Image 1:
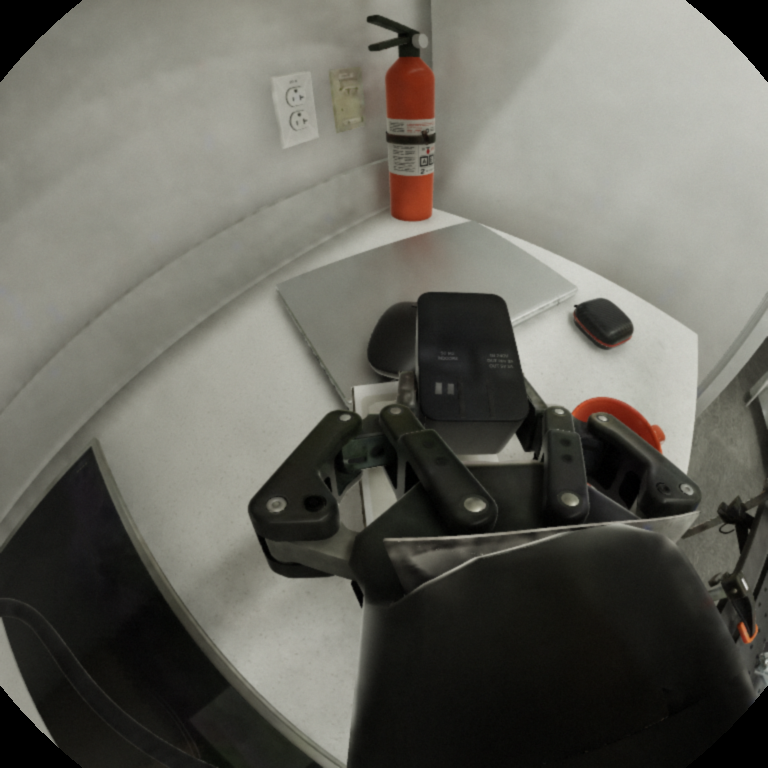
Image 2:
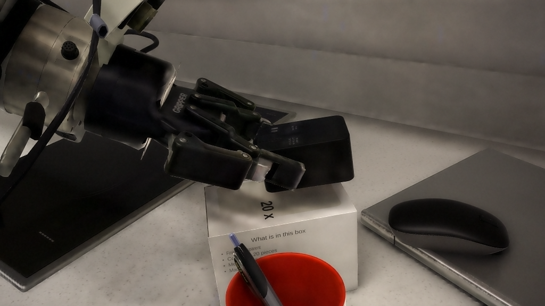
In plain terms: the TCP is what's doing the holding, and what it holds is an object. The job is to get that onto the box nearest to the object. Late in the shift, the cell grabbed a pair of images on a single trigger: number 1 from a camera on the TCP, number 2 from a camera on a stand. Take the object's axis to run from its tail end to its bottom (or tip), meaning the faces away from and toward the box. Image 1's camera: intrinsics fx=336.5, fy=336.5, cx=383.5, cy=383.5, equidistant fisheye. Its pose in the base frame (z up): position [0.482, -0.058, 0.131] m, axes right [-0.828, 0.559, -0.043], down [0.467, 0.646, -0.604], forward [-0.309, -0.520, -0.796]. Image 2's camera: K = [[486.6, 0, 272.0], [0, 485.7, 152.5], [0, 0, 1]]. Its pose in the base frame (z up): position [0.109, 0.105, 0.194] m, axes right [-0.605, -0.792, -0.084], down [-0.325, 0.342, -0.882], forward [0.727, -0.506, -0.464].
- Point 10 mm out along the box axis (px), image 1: (431, 458)
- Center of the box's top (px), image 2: (275, 197)
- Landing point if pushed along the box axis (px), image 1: (451, 421)
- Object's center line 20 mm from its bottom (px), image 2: (305, 153)

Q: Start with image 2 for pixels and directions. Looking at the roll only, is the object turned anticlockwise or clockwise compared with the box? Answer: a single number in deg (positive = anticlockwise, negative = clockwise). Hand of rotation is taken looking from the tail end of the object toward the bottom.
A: -10

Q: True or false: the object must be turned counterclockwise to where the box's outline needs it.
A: True
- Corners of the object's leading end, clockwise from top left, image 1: (415, 338), (490, 340), (506, 454), (415, 455)
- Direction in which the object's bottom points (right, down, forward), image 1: [0.05, 0.53, 0.85]
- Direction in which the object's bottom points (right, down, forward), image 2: [0.18, 0.87, 0.46]

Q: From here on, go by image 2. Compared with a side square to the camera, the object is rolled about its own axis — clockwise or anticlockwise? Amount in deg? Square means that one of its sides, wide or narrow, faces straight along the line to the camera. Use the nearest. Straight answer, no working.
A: Clockwise, 1°
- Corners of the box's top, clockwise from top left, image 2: (202, 186), (331, 165), (358, 211), (207, 237)
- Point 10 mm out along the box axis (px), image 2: (274, 188)
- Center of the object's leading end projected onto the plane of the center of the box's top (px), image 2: (310, 203)
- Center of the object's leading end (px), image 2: (308, 173)
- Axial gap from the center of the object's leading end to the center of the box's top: 32 mm
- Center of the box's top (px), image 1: (429, 465)
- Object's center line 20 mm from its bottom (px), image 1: (463, 371)

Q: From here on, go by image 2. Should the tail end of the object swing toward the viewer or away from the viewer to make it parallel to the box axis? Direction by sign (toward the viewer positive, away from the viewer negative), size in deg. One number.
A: 0

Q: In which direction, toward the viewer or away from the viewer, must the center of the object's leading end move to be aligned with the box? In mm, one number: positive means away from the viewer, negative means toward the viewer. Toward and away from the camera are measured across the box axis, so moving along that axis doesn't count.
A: 14

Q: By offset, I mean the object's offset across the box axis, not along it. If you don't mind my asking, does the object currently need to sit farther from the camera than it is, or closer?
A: farther
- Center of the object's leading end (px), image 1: (457, 391)

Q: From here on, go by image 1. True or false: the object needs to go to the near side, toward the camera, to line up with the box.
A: True

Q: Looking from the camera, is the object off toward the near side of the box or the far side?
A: Far side
